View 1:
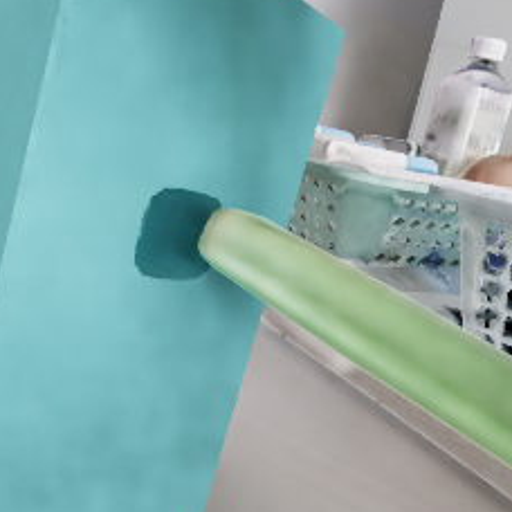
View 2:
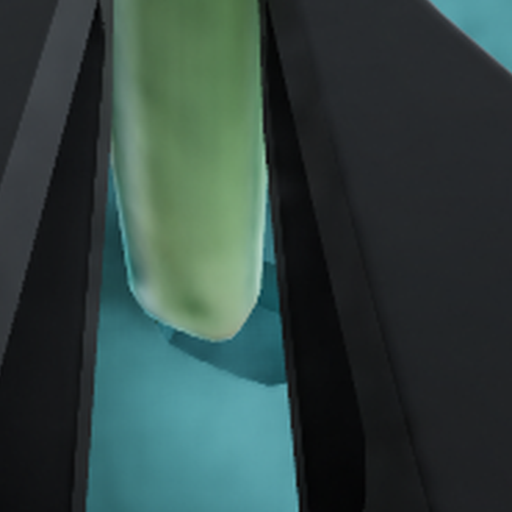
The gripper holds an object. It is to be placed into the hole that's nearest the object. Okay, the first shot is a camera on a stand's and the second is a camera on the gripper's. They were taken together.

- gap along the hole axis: 3.3 mm
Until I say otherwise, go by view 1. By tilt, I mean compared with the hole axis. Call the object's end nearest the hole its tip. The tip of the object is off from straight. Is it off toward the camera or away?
toward
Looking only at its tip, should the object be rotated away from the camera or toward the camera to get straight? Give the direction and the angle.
Away from the camera, 7°
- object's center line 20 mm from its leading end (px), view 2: (192, 212)
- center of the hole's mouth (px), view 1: (182, 235)
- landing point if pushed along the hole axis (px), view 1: (205, 224)
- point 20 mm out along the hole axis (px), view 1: (281, 273)
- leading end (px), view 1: (220, 229)
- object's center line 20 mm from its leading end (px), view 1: (319, 290)
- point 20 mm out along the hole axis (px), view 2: (245, 258)
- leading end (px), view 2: (196, 306)
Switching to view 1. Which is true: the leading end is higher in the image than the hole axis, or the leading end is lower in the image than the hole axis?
higher
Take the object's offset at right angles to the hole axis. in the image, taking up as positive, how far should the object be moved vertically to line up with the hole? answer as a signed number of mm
-3.0 mm
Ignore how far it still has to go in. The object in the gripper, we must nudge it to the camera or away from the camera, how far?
To the camera, 4.6 mm.
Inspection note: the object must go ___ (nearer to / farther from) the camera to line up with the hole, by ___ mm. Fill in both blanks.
Nearer to, 4.6 mm
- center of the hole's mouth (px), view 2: (244, 314)
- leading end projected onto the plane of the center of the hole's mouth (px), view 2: (196, 315)
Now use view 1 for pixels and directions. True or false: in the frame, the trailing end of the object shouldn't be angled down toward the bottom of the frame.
True
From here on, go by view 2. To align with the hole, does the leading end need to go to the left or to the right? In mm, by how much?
5.5 mm right
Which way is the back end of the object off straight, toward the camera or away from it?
Away from the camera, by 12°.
